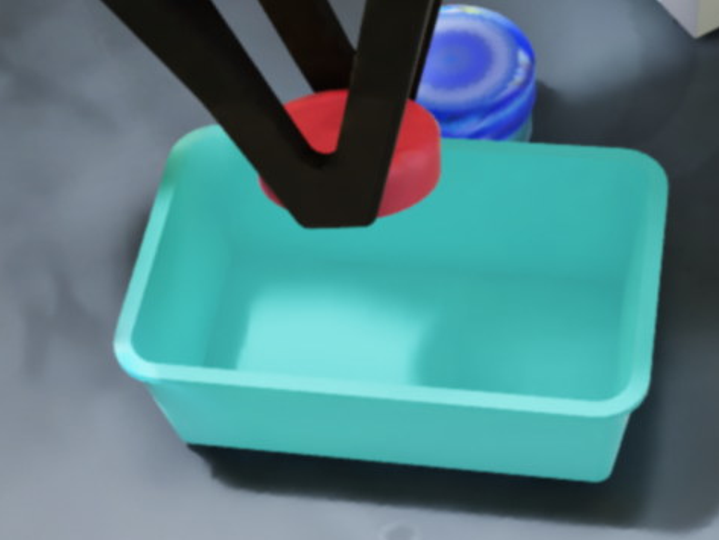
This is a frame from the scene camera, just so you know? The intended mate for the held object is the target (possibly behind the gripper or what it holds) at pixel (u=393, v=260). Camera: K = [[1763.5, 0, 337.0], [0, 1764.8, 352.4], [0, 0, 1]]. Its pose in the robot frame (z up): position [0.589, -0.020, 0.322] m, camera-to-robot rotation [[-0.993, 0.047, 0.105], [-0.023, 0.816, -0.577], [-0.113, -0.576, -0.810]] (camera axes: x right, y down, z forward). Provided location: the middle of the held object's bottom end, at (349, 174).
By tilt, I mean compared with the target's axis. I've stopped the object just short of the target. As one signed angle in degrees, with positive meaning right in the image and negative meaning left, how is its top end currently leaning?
6°

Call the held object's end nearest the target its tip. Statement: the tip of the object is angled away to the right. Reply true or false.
false

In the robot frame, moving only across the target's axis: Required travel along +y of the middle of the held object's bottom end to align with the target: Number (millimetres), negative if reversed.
1
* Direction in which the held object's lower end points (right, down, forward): [0.04, 0.81, 0.59]
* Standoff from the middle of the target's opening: 27 mm
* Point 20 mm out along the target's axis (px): (384, 197)

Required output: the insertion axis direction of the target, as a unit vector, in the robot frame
[0.00, 0.00, -1.00]

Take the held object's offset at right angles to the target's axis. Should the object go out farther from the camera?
No

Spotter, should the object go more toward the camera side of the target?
Yes
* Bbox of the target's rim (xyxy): [123, 135, 653, 404]

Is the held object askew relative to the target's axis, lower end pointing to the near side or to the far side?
Near side

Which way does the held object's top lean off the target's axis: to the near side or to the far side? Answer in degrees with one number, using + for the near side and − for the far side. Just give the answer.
-18
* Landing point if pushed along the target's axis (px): (363, 259)

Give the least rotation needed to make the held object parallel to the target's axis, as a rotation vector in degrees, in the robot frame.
[-18, 4, 0]
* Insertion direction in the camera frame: [0.11, 0.58, 0.81]

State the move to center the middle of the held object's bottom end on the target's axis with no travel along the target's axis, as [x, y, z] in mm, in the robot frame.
[-6.3, 0.6, 0.0]
